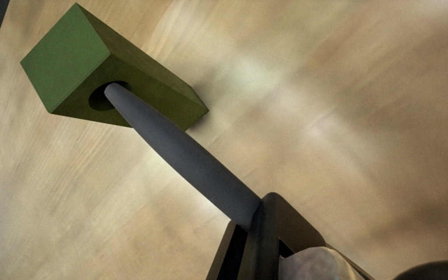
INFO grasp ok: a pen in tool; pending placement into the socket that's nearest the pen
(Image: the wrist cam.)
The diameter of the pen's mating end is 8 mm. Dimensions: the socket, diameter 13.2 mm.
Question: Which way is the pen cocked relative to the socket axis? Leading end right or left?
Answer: left
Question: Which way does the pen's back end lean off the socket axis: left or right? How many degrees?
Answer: right, 16°
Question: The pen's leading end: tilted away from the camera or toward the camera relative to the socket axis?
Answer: toward
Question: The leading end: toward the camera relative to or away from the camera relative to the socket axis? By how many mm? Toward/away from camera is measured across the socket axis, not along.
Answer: toward, 7.9 mm
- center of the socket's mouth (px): [111, 96]
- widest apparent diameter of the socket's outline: 46 px
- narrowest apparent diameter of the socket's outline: 27 px
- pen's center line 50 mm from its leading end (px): [246, 206]
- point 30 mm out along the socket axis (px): [164, 177]
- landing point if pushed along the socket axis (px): [104, 80]
